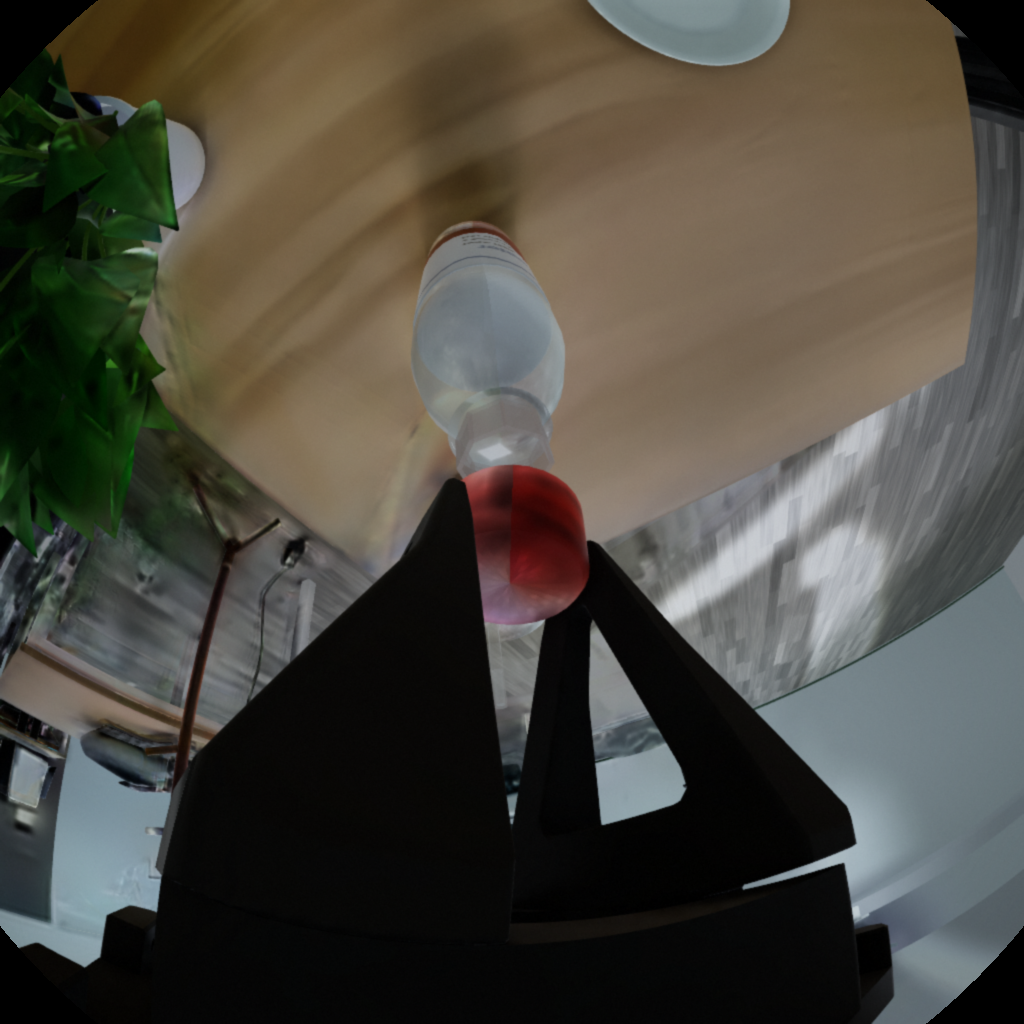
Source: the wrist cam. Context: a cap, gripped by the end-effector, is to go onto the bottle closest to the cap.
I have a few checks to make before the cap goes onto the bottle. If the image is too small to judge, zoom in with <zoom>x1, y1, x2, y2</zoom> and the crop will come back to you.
<zoom>360, 300, 700, 640</zoom>
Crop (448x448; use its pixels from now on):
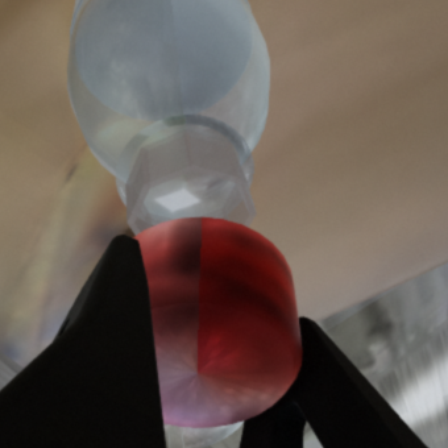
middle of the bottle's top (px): (192, 218)
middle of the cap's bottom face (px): (200, 294)
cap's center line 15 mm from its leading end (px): (198, 362)
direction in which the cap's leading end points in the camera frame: [0.02, -0.67, 0.74]
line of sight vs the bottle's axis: 41°
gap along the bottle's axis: 27.1 mm
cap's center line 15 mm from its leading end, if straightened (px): (212, 366)
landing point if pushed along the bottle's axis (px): (183, 196)
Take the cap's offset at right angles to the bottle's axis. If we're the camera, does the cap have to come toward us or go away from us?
away from us
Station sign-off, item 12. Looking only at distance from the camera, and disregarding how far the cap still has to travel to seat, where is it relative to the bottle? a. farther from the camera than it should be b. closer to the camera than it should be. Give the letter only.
b
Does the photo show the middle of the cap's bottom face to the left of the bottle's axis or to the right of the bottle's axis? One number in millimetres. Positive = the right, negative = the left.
-0.9
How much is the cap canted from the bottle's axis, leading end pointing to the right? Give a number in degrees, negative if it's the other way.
7
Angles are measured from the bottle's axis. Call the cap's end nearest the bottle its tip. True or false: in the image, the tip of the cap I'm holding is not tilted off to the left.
True
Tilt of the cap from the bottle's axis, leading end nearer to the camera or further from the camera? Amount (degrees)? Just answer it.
further, 5°
